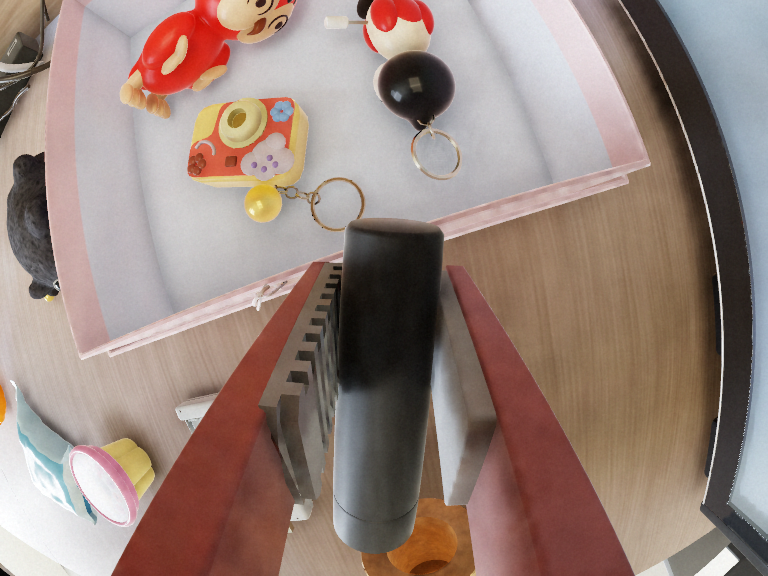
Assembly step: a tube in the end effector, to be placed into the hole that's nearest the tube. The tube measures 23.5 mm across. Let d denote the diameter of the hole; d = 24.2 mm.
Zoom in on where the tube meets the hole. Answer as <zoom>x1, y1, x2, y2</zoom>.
<zoom>130, 196, 510, 576</zoom>
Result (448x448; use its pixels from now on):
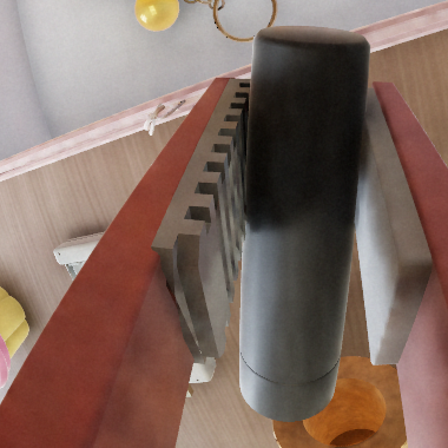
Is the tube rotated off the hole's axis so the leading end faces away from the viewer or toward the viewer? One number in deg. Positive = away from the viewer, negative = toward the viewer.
5
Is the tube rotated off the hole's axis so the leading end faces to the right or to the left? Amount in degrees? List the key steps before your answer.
Leading end at (287, 384)
50 mm back along its center line: (298, 230)
If it were straight, that would be at (225, 231)
The difference has a component of 70.0 px to the right
At about 5.66 px/mm, that's 70.0 / 5.66 = 12.4 mm
Its tail end leans asin(12.4 / 50) = 14° that way, so its leading end points to the left
=> 14° left
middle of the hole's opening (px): (343, 410)
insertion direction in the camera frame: [0.20, 0.93, 0.31]
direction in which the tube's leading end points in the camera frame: [-0.06, 0.94, 0.33]
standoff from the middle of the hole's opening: 22.5 mm
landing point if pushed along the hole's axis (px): (305, 422)
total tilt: 15°
